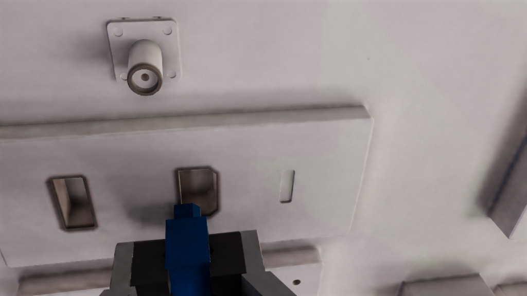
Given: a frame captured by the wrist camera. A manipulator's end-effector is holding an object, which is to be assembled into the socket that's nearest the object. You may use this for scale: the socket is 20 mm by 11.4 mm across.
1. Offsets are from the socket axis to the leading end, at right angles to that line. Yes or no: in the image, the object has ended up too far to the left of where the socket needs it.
Yes
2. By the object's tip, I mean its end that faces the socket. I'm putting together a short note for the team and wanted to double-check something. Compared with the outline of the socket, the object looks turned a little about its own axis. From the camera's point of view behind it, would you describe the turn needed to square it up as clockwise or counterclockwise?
Clockwise
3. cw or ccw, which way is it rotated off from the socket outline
ccw
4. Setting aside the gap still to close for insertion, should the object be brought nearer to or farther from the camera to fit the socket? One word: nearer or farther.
nearer
